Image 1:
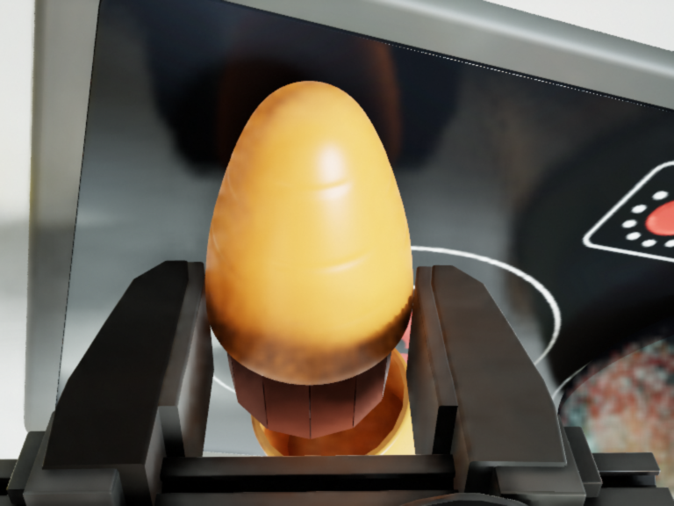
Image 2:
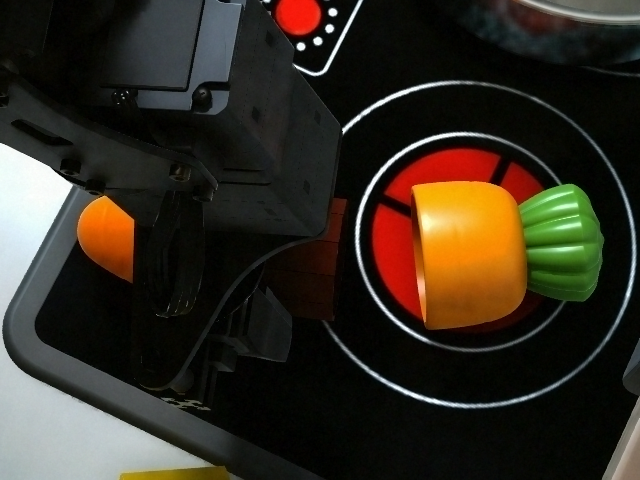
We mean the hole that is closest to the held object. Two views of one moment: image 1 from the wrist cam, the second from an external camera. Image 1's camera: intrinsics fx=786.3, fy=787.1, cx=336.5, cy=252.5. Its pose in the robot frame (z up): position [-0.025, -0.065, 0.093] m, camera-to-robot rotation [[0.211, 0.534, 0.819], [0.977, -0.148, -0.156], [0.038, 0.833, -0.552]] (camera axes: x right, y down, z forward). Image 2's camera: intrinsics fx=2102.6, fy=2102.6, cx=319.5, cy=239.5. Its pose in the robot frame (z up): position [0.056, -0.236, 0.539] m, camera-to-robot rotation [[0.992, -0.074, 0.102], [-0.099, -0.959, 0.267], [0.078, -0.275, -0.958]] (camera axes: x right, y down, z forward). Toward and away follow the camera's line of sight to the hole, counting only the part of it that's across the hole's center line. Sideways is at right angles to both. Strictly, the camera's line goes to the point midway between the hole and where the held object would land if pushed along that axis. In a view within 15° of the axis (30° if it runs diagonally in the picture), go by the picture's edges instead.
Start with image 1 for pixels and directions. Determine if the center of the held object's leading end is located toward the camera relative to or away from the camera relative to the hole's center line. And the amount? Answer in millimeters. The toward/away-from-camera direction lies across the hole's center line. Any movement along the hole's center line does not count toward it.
Toward, 3.8 mm
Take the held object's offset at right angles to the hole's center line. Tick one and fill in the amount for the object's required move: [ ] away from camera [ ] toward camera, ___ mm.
Away from camera, 3.8 mm
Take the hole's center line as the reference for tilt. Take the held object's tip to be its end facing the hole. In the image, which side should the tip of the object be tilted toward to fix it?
Right
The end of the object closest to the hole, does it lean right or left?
It leans left.
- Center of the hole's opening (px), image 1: [329, 396]
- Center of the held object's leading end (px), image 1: [309, 366]
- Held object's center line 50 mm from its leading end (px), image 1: [309, 191]
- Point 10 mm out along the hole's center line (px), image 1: [319, 373]
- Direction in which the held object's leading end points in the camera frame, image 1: [-0.03, 0.64, 0.77]
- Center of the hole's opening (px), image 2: [418, 258]
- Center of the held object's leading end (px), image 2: [341, 260]
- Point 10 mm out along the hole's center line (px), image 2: [380, 261]
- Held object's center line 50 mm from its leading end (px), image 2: [148, 235]
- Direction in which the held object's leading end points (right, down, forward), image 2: [0.99, 0.13, -0.07]
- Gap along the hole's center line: 20.0 mm
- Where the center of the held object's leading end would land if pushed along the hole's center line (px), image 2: [419, 252]
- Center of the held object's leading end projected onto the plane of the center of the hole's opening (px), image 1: [331, 411]
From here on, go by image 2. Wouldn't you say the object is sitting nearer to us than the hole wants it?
Yes
